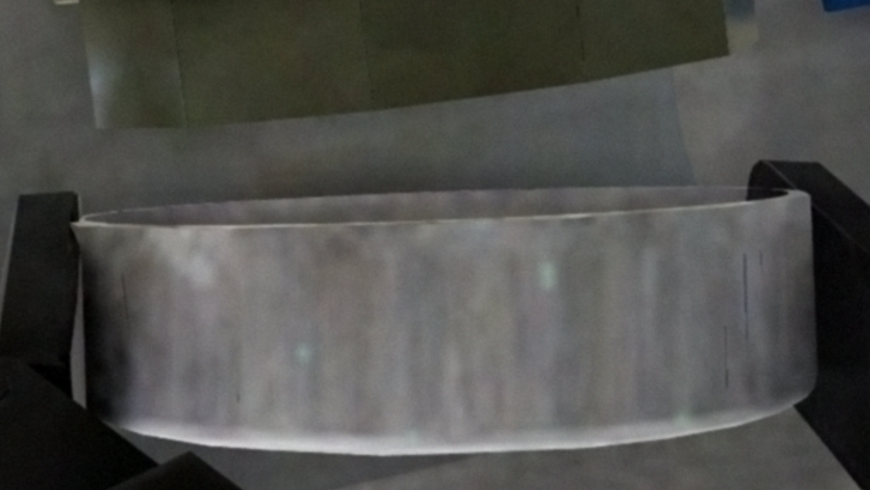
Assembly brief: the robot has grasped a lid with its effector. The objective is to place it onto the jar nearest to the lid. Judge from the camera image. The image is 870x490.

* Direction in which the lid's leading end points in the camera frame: [-0.04, -1.00, 0.06]
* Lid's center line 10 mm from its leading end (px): (431, 298)
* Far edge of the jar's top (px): (412, 63)
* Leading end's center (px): (426, 202)

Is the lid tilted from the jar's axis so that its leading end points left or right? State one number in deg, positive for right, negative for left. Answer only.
4

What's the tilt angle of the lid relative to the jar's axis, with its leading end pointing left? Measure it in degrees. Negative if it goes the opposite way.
-4

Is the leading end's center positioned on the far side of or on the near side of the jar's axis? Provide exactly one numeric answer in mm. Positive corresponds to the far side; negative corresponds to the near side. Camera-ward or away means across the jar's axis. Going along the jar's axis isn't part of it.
-1
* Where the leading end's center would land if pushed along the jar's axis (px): (411, 83)
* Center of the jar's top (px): (415, 82)

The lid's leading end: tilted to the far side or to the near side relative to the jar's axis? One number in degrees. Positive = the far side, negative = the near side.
7

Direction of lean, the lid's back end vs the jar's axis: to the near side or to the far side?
Near side
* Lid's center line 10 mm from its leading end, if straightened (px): (438, 296)
